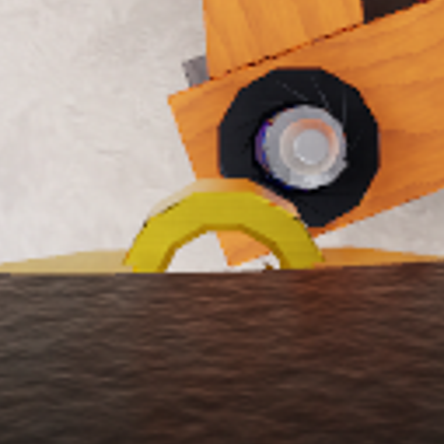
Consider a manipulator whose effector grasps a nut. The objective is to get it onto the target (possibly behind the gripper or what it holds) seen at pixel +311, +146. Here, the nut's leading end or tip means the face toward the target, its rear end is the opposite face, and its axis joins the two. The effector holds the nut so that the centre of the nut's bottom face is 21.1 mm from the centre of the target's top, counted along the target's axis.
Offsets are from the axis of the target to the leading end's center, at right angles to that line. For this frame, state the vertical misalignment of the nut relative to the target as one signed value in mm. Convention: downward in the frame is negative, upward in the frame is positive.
-14.9 mm

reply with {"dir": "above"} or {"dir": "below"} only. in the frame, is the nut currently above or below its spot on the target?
{"dir": "below"}

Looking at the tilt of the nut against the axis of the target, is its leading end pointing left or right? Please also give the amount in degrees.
Unclear from this view: probably between 28.0° left and 42.0° right. I'd look again from closer, or from another side.

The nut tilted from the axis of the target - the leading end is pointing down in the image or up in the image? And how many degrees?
Unclear from this view: probably between 51.0° up and 19.0° down. A closer look or another angle would help.
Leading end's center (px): (223, 270)
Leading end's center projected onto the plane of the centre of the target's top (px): (225, 254)
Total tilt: 4.2°
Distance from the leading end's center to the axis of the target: 19.0 mm
